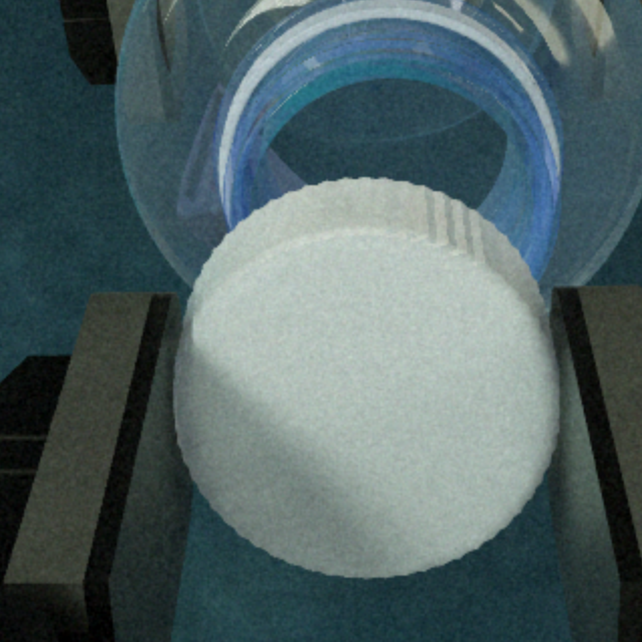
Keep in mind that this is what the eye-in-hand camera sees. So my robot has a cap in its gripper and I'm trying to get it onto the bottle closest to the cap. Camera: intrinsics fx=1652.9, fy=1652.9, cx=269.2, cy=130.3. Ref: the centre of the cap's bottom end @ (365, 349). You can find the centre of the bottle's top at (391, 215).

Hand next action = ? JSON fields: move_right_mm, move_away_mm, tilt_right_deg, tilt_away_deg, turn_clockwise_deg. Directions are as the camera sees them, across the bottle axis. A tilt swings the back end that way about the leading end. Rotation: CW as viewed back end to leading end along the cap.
{"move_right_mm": 2.7, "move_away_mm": -11.3, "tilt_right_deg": 0, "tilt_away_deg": -1, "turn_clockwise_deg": 0}
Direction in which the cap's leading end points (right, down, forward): [0.05, -0.30, 0.95]
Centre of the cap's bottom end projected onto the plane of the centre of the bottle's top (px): (365, 338)
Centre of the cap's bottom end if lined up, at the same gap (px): (391, 225)
